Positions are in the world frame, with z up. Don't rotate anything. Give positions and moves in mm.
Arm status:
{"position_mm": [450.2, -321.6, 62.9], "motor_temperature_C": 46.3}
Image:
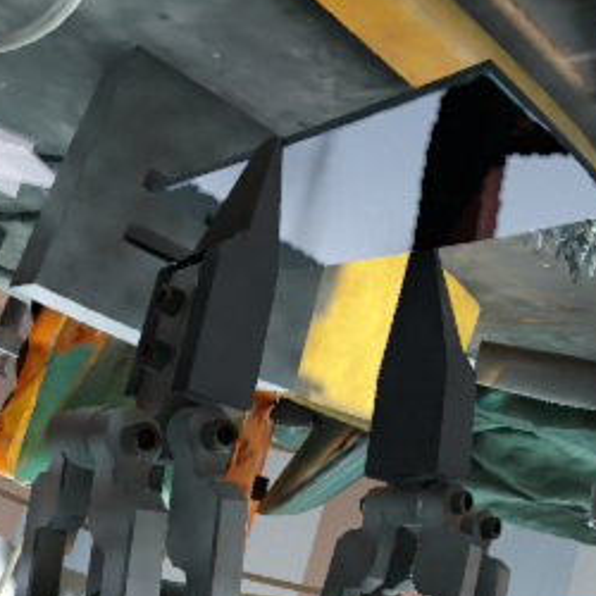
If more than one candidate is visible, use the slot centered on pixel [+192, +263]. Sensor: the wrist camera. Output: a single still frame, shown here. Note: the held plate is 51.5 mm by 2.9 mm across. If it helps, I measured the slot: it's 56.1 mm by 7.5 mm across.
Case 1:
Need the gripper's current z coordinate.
62.9 mm
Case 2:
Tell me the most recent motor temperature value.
46.3 C
